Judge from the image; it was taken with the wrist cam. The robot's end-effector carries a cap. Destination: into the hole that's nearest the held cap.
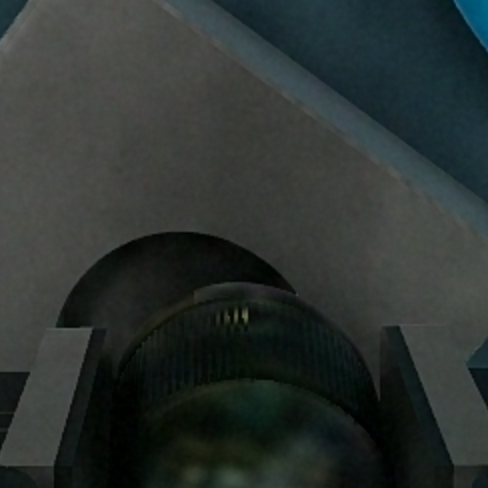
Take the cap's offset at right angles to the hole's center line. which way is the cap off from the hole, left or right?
right

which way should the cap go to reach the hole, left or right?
left

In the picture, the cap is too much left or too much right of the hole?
Too much right

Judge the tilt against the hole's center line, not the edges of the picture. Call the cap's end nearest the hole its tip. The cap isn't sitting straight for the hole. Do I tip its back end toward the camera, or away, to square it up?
Toward
